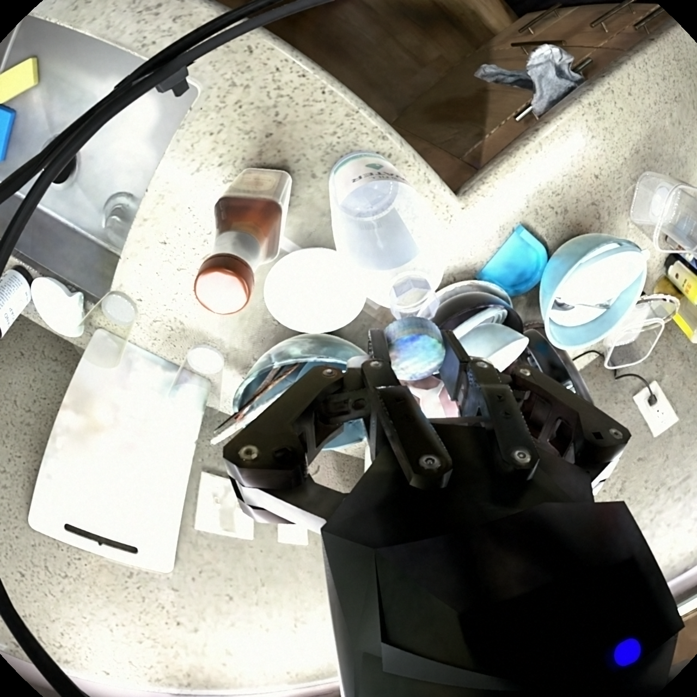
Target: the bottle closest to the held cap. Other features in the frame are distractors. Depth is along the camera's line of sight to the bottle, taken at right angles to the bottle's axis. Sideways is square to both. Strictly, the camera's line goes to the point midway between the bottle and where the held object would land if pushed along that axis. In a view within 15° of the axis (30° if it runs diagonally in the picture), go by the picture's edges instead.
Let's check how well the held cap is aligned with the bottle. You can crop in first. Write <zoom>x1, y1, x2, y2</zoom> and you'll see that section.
<zoom>340, 260, 470, 390</zoom>
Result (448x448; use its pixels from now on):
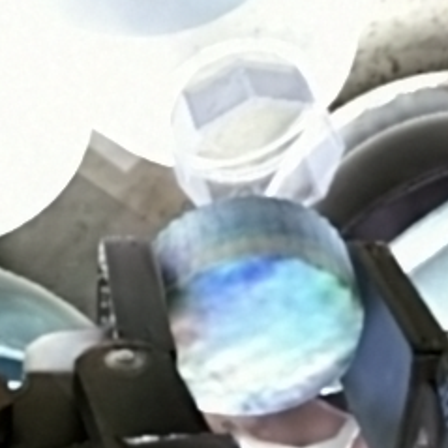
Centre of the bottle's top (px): [262, 165]
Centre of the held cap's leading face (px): [243, 279]
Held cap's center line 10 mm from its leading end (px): [252, 323]
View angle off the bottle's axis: 41.4°
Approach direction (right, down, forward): [-0.08, -0.71, 0.70]
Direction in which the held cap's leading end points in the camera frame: [0.01, -0.66, 0.75]
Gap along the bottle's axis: 16.7 mm
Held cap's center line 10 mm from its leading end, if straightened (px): [258, 326]
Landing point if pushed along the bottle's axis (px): [221, 209]
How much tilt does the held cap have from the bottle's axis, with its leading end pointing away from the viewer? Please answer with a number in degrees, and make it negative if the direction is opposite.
5.9
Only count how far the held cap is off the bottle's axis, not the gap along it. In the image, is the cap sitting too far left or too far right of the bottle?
Left
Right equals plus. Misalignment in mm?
-8.8 mm
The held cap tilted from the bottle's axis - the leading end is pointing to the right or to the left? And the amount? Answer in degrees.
Right, 3.7°
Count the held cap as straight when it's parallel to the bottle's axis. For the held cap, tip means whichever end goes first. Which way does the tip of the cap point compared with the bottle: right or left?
Right
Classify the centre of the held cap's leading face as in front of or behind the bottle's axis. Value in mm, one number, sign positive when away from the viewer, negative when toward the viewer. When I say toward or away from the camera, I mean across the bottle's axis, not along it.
6.2
